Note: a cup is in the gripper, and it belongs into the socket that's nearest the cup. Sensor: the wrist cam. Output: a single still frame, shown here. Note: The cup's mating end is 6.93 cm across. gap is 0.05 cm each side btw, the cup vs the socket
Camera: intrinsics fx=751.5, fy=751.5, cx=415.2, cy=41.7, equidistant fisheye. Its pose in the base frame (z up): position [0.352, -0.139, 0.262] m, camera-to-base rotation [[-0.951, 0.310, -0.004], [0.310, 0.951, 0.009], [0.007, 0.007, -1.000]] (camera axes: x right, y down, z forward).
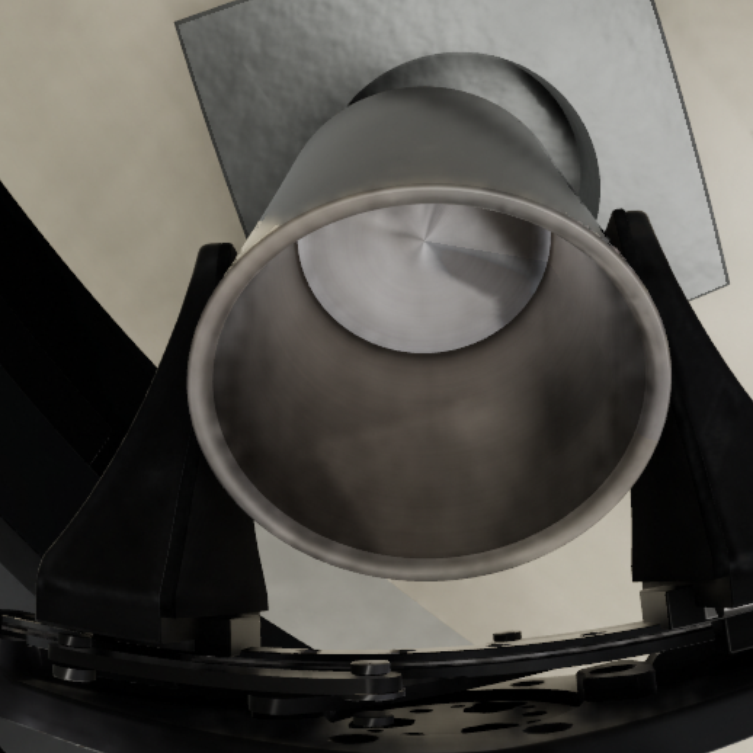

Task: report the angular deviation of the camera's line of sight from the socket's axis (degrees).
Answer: 12.7
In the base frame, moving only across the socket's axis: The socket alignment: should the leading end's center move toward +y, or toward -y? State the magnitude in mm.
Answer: 4 mm -y
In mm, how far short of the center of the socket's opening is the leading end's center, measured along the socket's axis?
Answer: Hard to tell when looking along the axis: roughly 0 to 15 mm. A side view would help.
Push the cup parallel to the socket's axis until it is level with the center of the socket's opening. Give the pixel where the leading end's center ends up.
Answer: (423, 224)
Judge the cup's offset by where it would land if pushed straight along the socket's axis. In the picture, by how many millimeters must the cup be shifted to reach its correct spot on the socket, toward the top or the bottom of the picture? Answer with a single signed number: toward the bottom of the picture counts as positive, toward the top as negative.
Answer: -7 mm
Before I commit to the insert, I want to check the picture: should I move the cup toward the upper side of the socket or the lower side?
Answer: Move it toward the upper side in the picture.
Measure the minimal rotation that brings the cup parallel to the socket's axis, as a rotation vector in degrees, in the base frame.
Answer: [5, -2, 0]
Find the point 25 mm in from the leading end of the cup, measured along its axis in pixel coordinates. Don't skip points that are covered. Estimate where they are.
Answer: (425, 269)
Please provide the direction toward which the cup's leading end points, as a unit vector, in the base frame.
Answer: [-0.03, -0.09, -1.00]
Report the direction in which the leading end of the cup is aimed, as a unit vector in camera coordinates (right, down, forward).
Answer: [0.00, -0.10, 1.00]
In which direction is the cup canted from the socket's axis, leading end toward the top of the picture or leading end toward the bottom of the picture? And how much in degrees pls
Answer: 5.2 degrees up
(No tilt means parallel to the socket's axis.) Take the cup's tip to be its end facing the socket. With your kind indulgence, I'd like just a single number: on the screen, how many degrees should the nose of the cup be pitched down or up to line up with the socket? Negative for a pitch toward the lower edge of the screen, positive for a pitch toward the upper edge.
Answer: -5.2°
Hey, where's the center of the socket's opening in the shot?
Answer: (459, 196)
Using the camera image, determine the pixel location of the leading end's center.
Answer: (423, 229)
